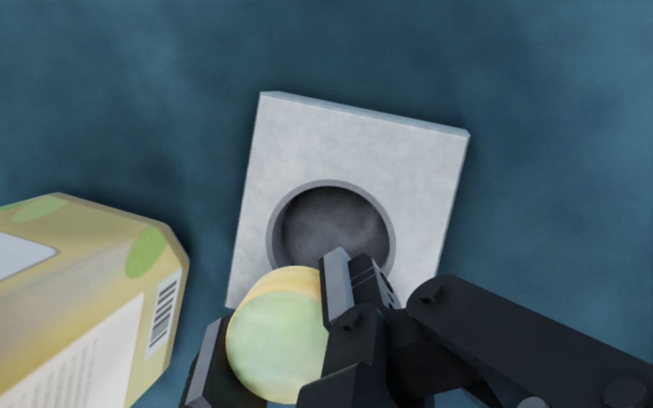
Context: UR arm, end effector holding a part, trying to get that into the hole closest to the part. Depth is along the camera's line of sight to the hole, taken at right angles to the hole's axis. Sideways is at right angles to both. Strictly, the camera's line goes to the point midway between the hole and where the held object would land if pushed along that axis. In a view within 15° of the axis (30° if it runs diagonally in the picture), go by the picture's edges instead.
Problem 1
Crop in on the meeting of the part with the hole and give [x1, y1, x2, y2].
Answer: [140, 58, 490, 408]
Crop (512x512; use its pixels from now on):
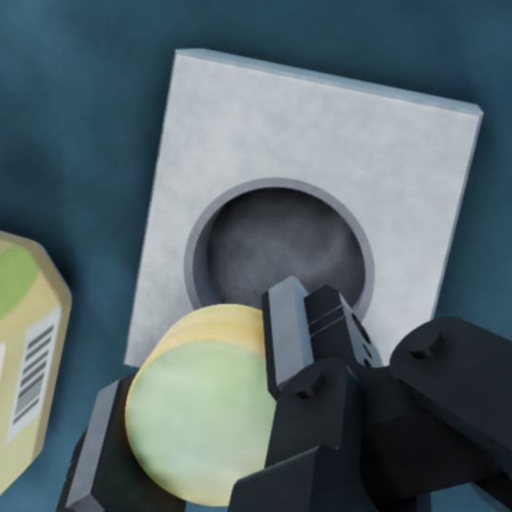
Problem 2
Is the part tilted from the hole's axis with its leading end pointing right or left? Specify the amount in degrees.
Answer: 3 degrees left
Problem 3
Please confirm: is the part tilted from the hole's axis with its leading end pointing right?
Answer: no
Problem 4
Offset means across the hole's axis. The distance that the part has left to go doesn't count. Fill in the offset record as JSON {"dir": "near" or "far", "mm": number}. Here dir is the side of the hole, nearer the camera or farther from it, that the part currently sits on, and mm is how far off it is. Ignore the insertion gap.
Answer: {"dir": "far", "mm": 20.9}
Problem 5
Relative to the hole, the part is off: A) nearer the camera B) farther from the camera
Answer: B
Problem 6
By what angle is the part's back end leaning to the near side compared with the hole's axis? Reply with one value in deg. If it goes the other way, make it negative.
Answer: 2
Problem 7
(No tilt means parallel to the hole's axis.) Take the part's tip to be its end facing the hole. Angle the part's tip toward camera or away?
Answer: toward
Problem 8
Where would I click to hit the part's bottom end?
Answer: x=231, y=382
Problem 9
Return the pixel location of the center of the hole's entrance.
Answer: x=277, y=272
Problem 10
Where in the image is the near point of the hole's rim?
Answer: x=321, y=199
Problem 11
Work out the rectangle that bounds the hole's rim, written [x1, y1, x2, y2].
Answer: [193, 187, 364, 355]
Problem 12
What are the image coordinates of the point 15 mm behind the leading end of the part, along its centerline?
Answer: x=219, y=412
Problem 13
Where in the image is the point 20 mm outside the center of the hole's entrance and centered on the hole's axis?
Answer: x=259, y=300
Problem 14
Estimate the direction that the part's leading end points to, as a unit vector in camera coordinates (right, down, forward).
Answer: [0.10, -0.18, 0.98]
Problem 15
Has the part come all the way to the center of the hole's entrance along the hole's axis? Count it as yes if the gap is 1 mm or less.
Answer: no
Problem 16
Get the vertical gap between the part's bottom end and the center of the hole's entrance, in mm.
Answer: 10.1
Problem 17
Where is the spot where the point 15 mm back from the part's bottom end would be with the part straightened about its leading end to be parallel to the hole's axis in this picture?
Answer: x=214, y=413
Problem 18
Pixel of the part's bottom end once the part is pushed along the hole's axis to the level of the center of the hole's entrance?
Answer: x=241, y=364
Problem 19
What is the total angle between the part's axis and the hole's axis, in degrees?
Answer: 4
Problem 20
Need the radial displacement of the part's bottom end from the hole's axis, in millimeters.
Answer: 21.2
